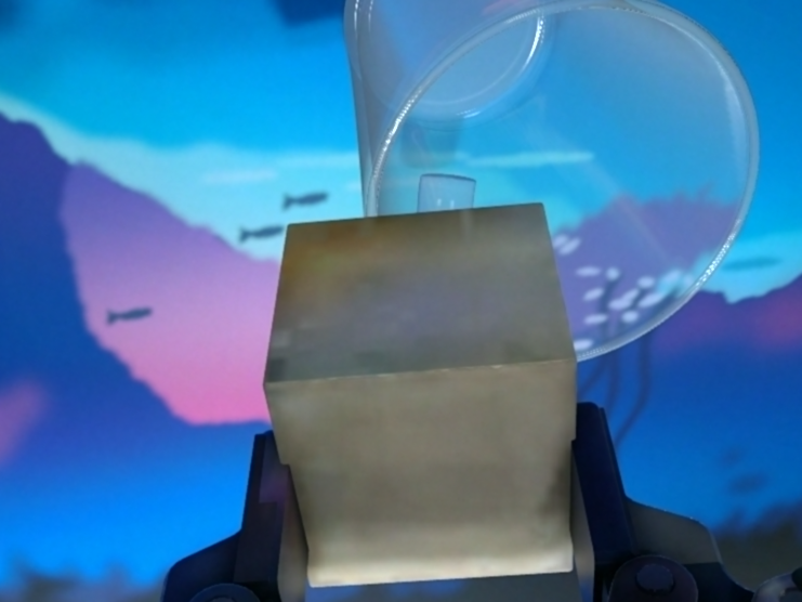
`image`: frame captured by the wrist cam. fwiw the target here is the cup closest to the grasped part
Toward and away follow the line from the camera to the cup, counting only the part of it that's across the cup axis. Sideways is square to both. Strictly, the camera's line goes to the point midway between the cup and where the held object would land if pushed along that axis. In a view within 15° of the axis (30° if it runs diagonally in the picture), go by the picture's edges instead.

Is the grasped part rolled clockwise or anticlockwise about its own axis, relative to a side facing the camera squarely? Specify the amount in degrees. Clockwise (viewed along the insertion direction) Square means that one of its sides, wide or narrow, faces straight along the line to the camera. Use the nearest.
Anticlockwise, 3°
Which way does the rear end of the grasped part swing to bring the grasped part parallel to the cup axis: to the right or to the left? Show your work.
Leading end at [424, 317]
50 mm back along its center line: [429, 484]
If it were straight, that would be at [478, 476]
The difference has a component of 47.4 px to the left
At about 5.71 px/mm, that's 47.4 / 5.71 = 8.3 mm
Its rear end leans asin(8.3 / 50) = 10° that way, so its leading end points to the right
Final answer: Right
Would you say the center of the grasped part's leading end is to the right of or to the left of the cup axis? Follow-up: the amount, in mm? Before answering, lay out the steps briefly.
Leading end at [424, 317], cup at [566, 206]
Gap along the axis ≈ 20.9 mm
Pushed straight in, it lands at [406, 266]
Its miss has a component of 169.8 px to the left
Scale that way ≈ 4.5 px/mm
Offset = 169.8 / 4.5 = 37.7 mm
Final answer: Left, 37.7 mm
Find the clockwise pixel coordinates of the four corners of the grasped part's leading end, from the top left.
[286, 222], [543, 200], [544, 400], [323, 416]
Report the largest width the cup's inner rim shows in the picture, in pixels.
400 px
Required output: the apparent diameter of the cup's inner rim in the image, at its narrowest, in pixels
325 px
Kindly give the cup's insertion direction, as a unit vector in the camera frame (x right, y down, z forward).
[-0.17, -0.62, 0.76]
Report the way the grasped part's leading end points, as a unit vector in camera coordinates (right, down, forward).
[0.00, -0.65, 0.76]
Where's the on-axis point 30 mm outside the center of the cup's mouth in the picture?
[610, 275]
